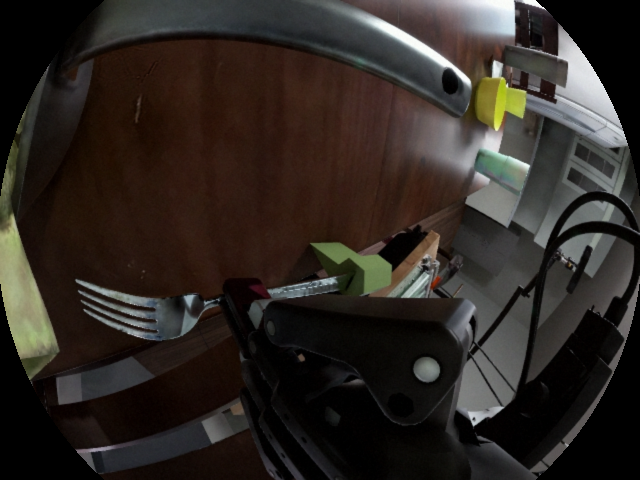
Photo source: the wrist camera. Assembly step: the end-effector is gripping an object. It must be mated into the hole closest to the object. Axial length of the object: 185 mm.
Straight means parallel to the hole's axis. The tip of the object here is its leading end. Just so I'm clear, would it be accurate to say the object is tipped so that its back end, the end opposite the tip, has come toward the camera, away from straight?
Yes

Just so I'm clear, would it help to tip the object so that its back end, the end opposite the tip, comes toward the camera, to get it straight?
No
